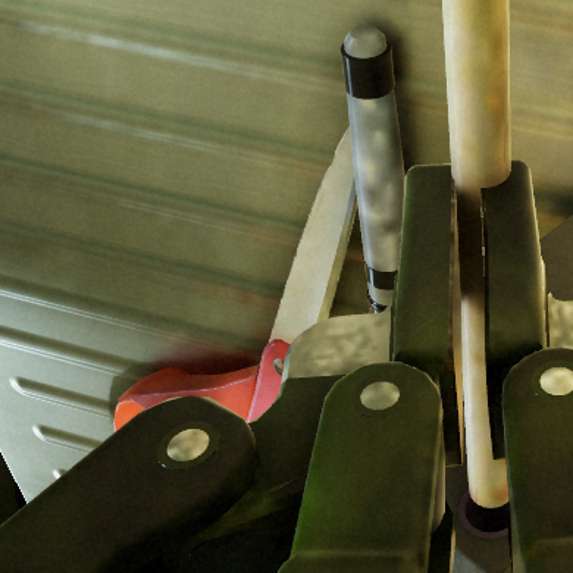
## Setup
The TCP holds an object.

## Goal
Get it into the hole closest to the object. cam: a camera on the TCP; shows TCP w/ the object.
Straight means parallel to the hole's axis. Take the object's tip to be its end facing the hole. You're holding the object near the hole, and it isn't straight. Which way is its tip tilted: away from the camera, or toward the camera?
toward
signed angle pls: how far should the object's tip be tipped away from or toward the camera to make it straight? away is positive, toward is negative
+1.9°
